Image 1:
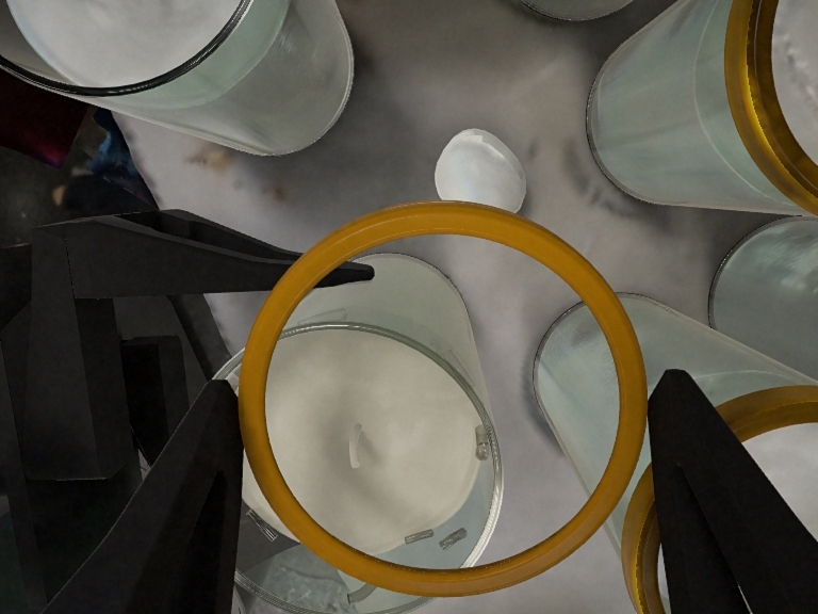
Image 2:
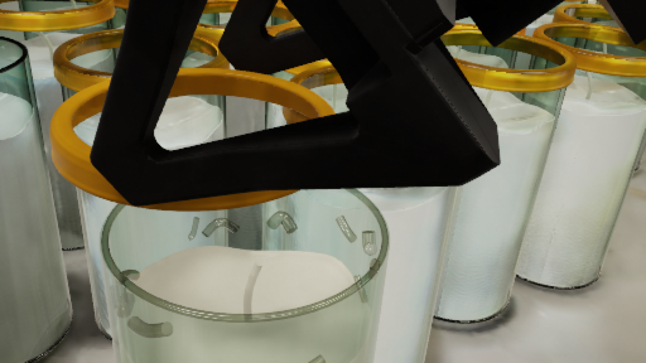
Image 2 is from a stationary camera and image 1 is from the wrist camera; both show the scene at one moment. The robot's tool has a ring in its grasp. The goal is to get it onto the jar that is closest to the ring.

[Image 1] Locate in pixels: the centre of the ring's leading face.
[440, 398]
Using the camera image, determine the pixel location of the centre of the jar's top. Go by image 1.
[341, 479]
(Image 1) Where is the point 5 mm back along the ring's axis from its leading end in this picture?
[440, 406]
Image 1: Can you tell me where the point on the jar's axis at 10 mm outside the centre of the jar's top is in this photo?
[333, 501]
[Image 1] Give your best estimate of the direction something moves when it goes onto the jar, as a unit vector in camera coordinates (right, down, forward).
[0.04, -0.18, 0.98]
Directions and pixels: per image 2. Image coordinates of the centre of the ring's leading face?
[201, 141]
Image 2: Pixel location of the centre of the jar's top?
[248, 222]
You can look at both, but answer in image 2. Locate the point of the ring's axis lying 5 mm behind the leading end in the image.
[200, 124]
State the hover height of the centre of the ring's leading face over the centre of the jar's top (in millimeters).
9.2 mm
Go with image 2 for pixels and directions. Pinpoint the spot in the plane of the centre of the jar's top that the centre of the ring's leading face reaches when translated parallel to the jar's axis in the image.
[202, 170]
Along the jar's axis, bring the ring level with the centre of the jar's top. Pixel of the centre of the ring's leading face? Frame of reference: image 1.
[439, 384]
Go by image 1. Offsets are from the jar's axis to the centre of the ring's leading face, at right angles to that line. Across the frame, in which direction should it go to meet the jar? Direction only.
left
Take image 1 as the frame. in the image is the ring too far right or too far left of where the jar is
too far right
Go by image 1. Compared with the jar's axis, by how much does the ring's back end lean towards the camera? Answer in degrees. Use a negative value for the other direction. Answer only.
0.3
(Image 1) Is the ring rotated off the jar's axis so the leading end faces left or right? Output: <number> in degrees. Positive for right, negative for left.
-0.4
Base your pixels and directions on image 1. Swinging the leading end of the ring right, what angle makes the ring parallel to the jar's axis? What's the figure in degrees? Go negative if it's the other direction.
0.4
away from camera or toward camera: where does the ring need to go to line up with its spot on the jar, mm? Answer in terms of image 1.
away from camera, 25.1 mm
